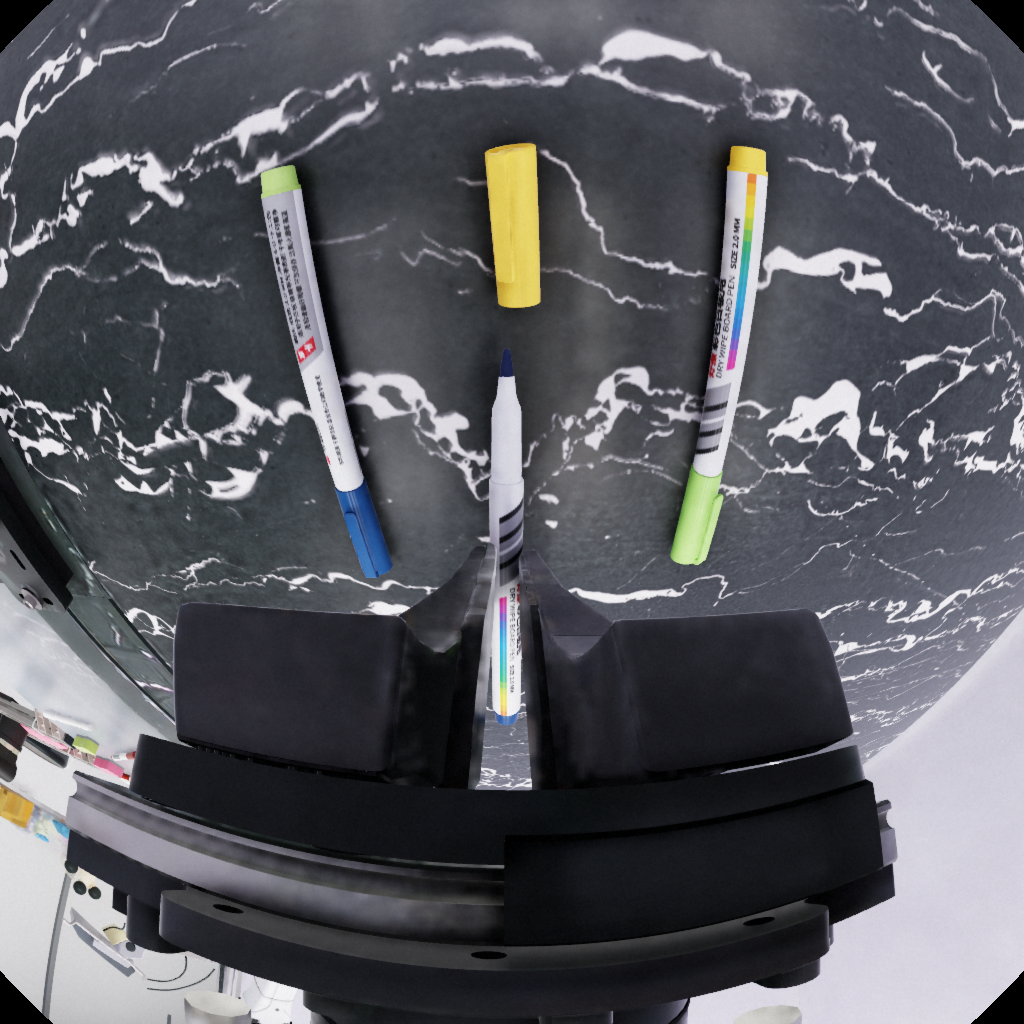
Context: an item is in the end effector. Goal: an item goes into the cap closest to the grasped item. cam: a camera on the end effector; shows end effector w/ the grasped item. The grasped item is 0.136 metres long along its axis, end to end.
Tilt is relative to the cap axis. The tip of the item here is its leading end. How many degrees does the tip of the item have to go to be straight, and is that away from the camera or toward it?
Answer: 16°, toward the camera

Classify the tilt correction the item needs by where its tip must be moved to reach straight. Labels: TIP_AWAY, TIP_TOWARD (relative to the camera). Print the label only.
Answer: TIP_TOWARD

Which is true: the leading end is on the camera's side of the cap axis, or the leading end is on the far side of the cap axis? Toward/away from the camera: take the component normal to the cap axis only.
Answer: Camera's side

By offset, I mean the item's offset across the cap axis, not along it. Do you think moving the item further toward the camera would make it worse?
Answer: Yes

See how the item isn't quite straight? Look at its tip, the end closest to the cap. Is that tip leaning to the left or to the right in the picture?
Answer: Right
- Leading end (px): (506, 348)
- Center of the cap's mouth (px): (519, 302)
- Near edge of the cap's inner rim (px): (519, 307)
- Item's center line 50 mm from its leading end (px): (506, 520)
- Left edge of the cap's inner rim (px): (501, 303)
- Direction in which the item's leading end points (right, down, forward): [0.01, -0.91, -0.41]
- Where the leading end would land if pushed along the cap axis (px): (503, 305)
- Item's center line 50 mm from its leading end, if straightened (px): (516, 496)
